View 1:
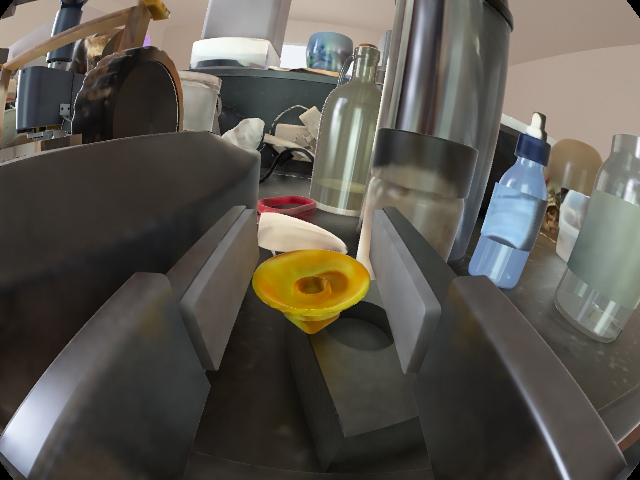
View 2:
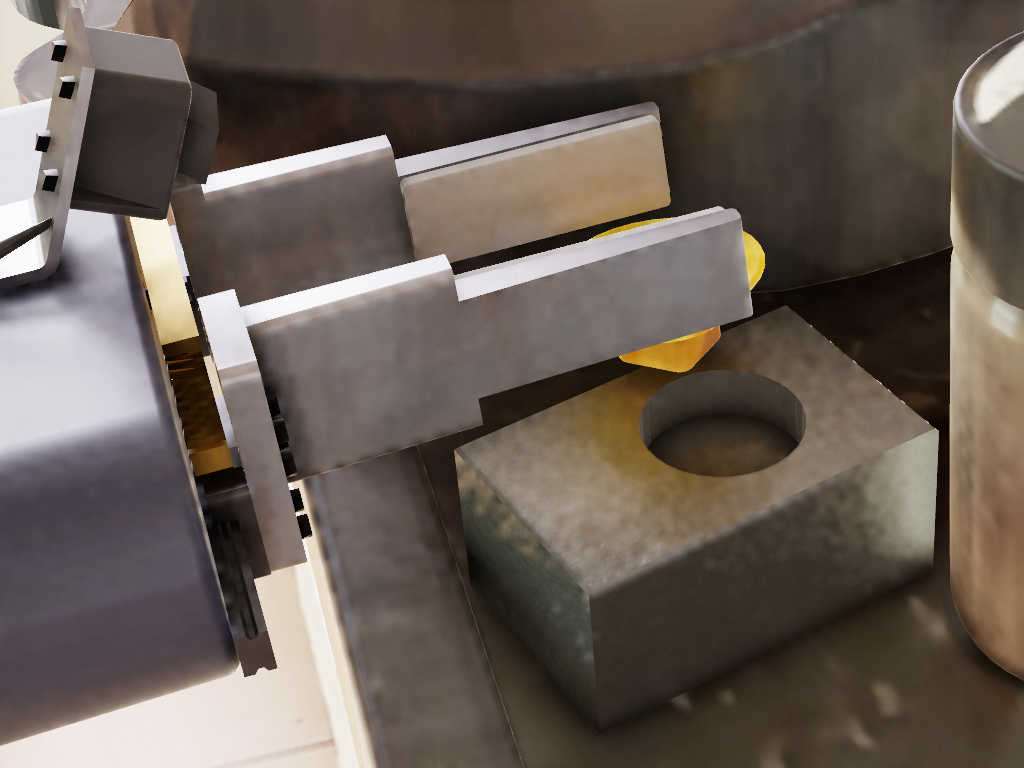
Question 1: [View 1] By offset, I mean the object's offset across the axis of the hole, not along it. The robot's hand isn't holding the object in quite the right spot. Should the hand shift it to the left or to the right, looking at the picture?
It should shift it to the right.
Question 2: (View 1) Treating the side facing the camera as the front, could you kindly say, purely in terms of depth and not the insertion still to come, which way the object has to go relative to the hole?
Toward the back
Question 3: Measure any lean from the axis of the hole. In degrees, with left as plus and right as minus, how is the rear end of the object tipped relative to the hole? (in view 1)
+7°
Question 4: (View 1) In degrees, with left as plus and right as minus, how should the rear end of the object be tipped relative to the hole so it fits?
-7°
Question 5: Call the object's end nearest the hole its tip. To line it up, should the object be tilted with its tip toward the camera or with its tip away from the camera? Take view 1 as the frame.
Tilt it 3° with its tip toward the camera.
